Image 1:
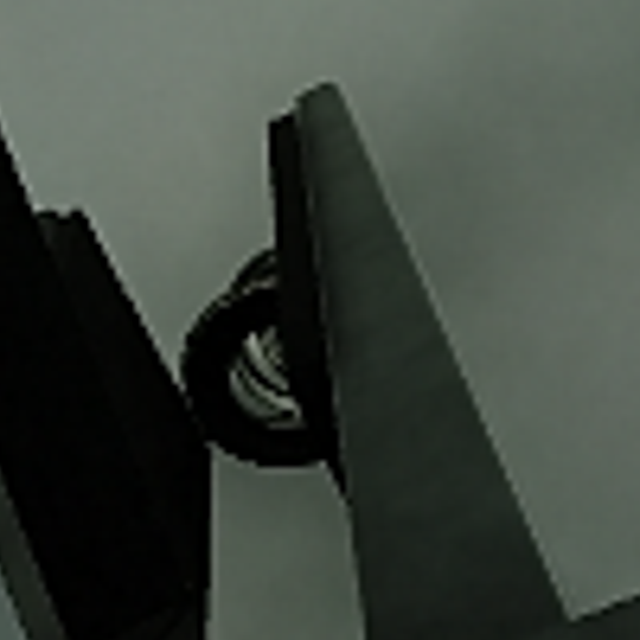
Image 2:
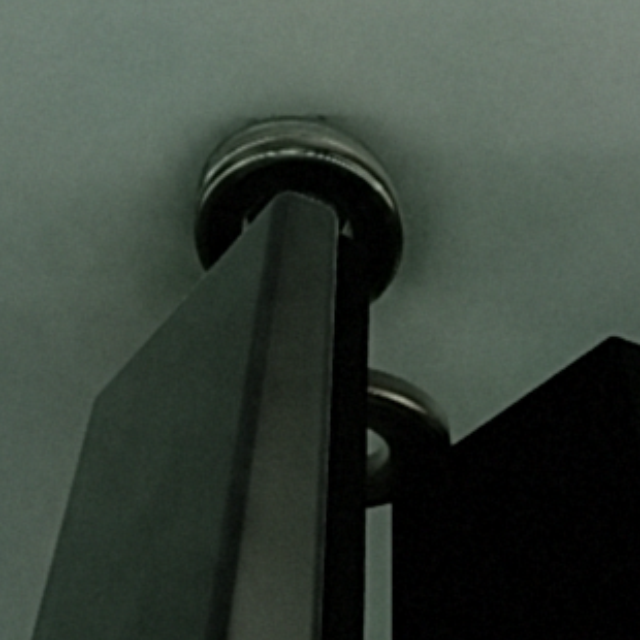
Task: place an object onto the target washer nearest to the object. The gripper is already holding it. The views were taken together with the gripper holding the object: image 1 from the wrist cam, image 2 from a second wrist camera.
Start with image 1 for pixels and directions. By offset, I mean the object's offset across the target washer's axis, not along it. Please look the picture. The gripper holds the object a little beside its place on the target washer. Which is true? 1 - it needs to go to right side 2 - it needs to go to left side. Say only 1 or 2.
2
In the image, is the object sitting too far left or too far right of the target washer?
Right
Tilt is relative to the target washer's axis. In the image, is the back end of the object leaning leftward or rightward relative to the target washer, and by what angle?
Rightward, 19°
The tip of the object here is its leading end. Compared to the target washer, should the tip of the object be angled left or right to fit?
Right.
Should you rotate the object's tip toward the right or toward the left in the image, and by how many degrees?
Toward the right, 19°
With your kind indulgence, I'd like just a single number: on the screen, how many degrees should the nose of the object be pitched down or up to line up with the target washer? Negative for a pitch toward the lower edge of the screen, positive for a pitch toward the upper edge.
-10°
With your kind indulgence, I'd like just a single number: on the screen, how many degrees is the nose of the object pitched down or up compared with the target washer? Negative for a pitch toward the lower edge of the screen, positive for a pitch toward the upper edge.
+10°
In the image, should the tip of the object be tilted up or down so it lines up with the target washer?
down
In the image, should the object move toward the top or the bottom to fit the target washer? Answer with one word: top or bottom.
bottom
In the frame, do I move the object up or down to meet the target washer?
down
